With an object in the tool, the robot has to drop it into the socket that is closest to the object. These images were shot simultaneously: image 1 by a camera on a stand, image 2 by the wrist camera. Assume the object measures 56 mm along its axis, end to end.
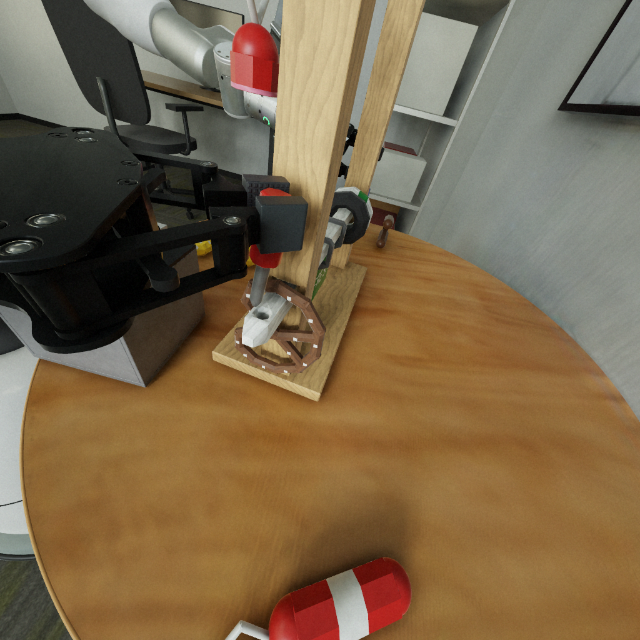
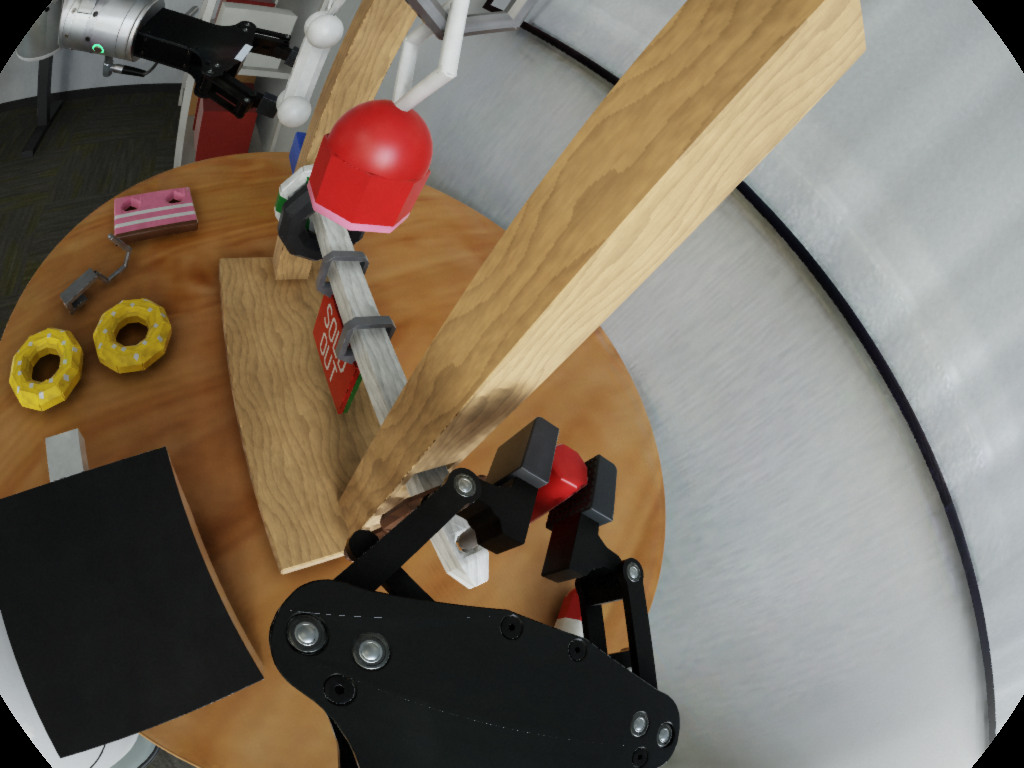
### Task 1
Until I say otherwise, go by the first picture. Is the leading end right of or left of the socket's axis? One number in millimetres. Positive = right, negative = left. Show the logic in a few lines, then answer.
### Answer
Leading end at [254, 305], socket at [263, 313]
Gap along the axis ≈ 3.5 mm
Pushed straight in, it lands at [254, 310]
Its miss has a component of 8.7 px left
Scale that way ≈ 1.98 px/mm
Offset = 8.7 / 1.98 = 4.4 mm
Answer: -4.4
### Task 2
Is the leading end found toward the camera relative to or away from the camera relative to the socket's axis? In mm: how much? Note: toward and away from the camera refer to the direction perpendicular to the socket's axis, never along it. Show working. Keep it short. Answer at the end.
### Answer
The first picture: leading end at [254, 305], socket at [263, 313]
The second picture: leading end at [461, 545], socket at [466, 542]
Let g be the gap along the axis, d the offset away from the first picture's camera, and s the offset to the right in the first picture
s ≈ -4.4 mm
In the first picture it looks 3.6 mm out along the axis: 0.74 g + 0.67 d + 0.01 s = 3.6
In the second picture it looks 0.0 mm across the axis (down is positive): -0.94 d - 0.34 s = 0.0
Solving: g = 3.5 mm, d = 1.6 mm
Answer: away, 1.6 mm
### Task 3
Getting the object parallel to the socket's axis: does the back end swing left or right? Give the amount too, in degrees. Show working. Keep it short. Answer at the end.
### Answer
Leading end at [254, 305]
50 mm back along its center line: [276, 210]
If it were straight, that would be at [257, 206]
The difference has a component of 18.7 px right
At about 2.65 px/mm, that's 18.7 / 2.65 = 7.1 mm
Its back end leans asin(7.1 / 50) = 8° that way, so its leading end points left
Answer: left, 8°
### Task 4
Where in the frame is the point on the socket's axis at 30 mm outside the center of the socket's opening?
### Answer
[266, 262]
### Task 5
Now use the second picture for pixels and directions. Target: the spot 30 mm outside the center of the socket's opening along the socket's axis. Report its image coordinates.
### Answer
[510, 515]
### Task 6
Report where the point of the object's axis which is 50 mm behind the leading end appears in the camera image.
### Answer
[556, 475]
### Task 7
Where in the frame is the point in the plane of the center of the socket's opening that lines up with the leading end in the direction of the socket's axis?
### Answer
[457, 547]
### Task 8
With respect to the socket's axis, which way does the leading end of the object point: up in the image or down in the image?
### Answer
down
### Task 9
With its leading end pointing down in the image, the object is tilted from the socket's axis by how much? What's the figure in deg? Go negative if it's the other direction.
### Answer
3
